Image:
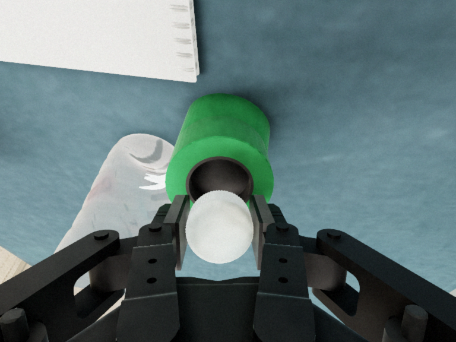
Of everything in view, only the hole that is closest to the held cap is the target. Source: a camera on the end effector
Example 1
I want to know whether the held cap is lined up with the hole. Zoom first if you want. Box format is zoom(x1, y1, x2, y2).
zoom(160, 110, 300, 250)
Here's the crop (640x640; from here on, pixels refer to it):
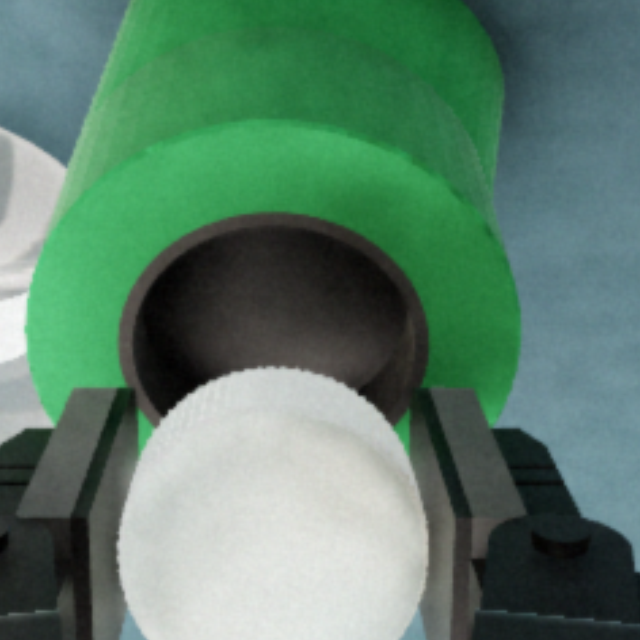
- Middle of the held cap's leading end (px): [274, 505]
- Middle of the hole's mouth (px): [273, 350]
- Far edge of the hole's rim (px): [272, 463]
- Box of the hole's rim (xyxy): [132, 225, 414, 463]
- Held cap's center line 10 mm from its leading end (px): [274, 534]
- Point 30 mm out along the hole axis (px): [270, 506]
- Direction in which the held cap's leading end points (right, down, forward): [-0.02, -0.15, 0.99]
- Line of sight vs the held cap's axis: 18 degrees
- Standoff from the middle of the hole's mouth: 18 mm
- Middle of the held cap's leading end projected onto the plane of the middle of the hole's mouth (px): [275, 412]
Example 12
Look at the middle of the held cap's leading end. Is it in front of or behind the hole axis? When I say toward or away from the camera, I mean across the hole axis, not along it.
Behind
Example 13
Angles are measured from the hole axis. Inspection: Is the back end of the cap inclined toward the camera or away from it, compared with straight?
The back end is inclined 21° toward the camera.
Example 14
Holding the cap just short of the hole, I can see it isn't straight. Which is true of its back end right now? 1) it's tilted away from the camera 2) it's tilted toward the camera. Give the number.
2
